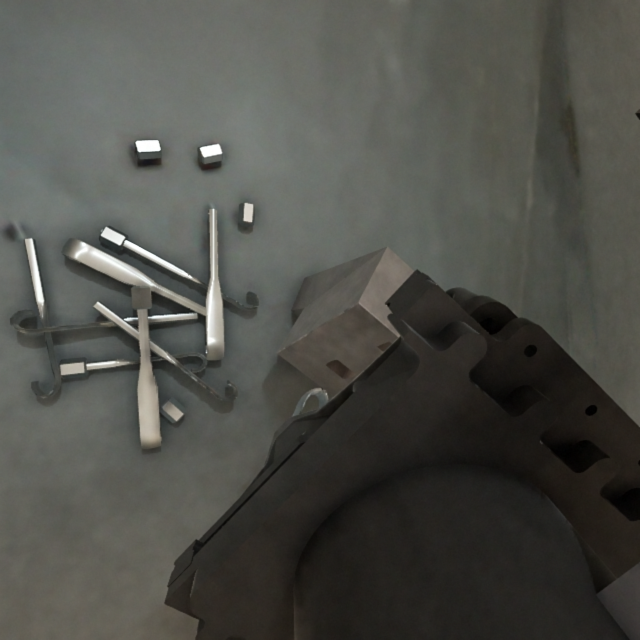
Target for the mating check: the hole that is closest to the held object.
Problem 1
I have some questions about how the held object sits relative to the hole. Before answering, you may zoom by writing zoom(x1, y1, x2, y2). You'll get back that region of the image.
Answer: zoom(260, 310, 380, 430)
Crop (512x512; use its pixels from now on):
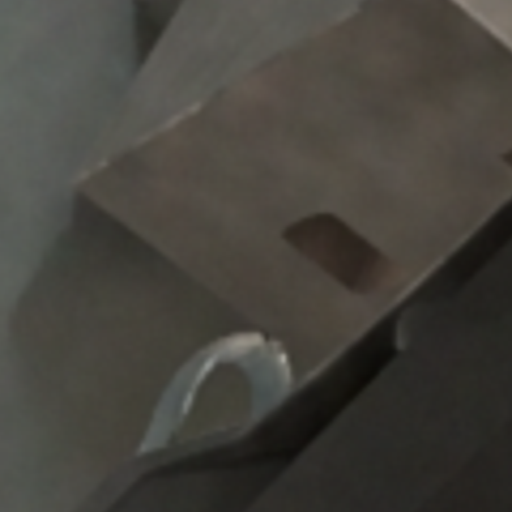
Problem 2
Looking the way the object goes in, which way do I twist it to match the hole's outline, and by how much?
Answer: Clockwise, 9°
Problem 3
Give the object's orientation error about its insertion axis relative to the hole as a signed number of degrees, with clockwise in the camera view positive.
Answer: -9°
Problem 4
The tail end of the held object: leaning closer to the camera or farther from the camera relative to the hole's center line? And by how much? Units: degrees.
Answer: farther, 4 deg
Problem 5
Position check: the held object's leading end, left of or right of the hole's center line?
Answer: left
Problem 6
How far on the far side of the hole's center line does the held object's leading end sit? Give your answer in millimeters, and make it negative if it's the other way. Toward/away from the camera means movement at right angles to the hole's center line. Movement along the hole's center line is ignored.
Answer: -5.0
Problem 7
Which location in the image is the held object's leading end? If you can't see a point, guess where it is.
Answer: (256, 345)
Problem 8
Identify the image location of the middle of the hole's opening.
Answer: (343, 254)
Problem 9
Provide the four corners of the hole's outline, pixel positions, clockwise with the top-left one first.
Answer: (274, 231), (326, 208), (414, 278), (359, 297)
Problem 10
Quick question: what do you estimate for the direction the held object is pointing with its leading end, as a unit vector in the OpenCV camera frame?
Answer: [0.43, -0.75, 0.50]
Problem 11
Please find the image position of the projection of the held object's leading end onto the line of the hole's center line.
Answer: (282, 377)
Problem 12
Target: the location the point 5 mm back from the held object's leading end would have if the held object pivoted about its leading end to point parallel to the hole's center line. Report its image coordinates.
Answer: (238, 379)
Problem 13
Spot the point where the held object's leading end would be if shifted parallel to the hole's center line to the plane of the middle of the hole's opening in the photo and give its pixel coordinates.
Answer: (319, 221)
